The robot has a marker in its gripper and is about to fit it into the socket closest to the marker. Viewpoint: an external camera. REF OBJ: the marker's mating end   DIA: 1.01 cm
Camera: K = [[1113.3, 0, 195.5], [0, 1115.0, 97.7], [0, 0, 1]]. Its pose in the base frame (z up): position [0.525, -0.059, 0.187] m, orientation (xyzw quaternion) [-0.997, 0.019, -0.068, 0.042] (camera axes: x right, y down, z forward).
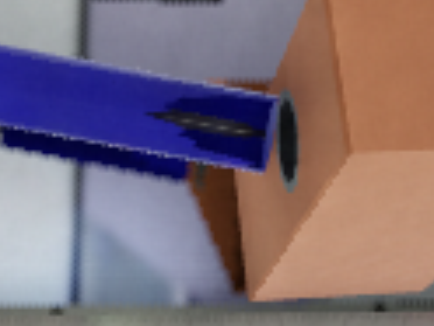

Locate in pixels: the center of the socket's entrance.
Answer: (287, 140)

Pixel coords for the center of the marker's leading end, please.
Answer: (269, 134)

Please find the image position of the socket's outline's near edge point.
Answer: (296, 140)

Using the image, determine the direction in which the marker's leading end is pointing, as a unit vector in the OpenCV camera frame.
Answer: [0.98, 0.18, 0.04]

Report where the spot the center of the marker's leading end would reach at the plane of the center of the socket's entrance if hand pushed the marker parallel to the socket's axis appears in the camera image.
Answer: (289, 134)

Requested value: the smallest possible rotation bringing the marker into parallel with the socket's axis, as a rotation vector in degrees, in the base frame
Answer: [0, 4, 13]

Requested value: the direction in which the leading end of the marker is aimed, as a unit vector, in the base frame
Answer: [0.97, -0.22, 0.08]

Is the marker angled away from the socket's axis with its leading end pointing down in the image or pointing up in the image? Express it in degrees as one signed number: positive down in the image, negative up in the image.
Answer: 13

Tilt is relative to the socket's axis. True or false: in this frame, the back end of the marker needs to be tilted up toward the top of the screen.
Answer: False

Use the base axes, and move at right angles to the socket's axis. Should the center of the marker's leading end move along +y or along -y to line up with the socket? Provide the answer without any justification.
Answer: -y

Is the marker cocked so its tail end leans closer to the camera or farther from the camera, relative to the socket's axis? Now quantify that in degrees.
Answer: 5 degrees farther

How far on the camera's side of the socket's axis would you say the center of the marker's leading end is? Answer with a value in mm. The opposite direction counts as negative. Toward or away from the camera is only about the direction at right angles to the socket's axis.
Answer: 1
